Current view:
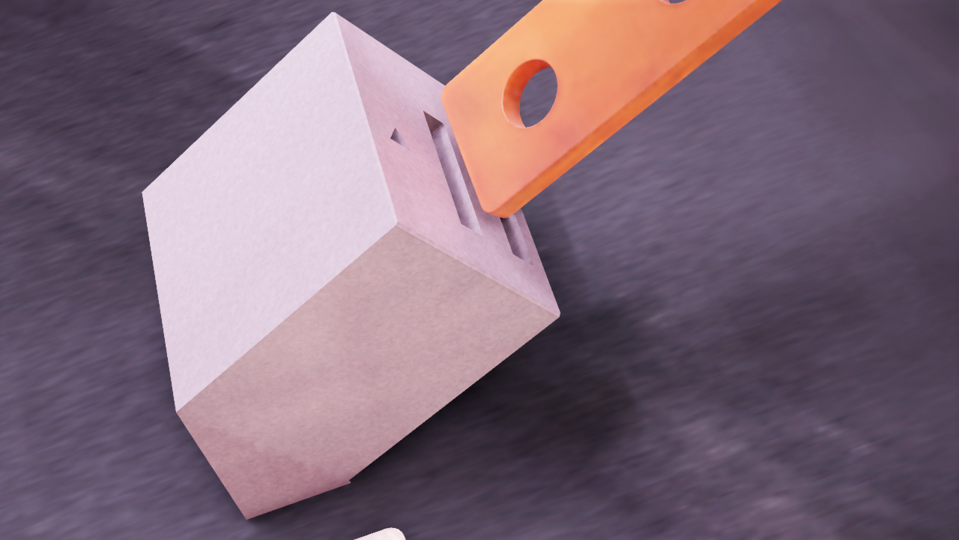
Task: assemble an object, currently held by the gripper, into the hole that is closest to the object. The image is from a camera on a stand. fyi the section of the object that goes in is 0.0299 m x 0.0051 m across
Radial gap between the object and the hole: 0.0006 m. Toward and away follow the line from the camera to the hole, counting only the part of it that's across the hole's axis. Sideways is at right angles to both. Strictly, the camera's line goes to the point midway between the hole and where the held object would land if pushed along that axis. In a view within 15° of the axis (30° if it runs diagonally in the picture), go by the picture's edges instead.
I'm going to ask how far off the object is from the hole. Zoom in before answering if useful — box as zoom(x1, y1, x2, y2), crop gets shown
zoom(350, 0, 720, 370)
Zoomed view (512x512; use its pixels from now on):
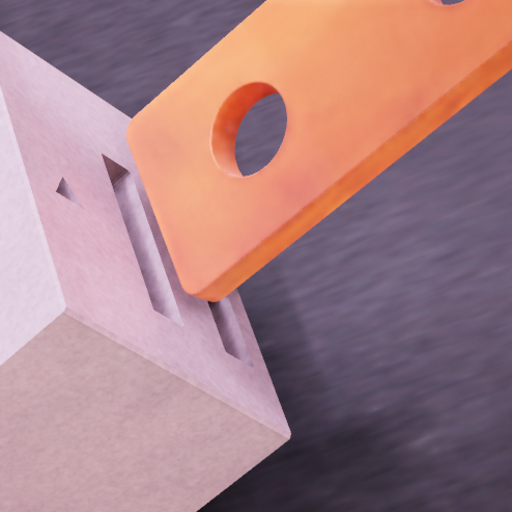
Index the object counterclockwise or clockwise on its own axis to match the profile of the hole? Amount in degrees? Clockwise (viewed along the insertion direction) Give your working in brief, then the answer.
Across its leading end, its midline runs from (133, 134) to (199, 304)
Matched to the hole, that would run from (146, 141) to (185, 299)
So it's rolled about 10° counterclockwise
Answer: 10 degrees clockwise
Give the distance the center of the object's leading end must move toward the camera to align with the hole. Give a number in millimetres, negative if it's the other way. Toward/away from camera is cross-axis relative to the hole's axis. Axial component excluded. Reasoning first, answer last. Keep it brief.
Leading end at (165, 217), hole at (141, 238)
Gap along the axis ≈ 4.4 mm
Pushed straight in, it lands at (141, 237)
Its miss has a component of 0.4 px away from the camera
Scale that way ≈ 2.64 px/mm
Offset = 0.4 / 2.64 = 0.2 mm
Answer: 0.2
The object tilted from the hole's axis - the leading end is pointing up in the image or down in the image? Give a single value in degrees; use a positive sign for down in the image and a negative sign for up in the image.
-1
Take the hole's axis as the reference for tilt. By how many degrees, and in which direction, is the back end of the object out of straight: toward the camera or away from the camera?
6°, toward the camera
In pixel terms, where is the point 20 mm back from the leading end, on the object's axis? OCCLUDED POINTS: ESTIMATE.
(270, 129)
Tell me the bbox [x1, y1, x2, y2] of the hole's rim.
[100, 152, 184, 328]
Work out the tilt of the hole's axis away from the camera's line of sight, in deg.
69
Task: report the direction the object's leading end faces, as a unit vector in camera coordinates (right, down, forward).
[-0.69, 0.54, 0.48]
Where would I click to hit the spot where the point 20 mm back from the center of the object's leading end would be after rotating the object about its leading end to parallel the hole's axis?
(273, 125)
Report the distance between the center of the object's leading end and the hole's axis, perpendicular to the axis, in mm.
0.2
